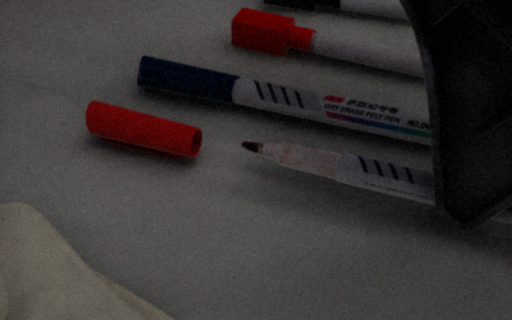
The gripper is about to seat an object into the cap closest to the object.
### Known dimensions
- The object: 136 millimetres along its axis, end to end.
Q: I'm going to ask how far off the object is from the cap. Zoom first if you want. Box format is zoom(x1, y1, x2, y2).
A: zoom(170, 70, 330, 230)
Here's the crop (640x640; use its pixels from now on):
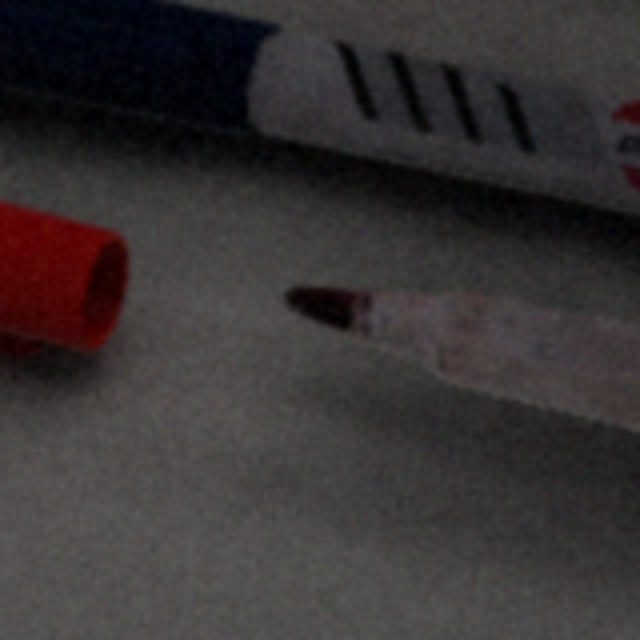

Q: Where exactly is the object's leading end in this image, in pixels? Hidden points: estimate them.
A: (285, 296)

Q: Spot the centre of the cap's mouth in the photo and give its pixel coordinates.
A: (105, 292)

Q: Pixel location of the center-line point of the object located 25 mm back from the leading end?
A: (556, 359)

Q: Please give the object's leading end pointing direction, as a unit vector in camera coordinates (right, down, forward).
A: [-0.92, -0.22, 0.32]

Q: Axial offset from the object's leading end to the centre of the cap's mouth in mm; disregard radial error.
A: 17.1 mm

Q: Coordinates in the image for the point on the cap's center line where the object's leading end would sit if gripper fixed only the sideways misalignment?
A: (284, 337)

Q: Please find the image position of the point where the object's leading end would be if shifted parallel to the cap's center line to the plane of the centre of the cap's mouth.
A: (105, 251)

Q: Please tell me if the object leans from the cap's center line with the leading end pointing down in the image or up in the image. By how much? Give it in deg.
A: down, 1°

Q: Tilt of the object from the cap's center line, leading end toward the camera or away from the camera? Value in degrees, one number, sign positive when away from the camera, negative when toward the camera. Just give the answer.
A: 1
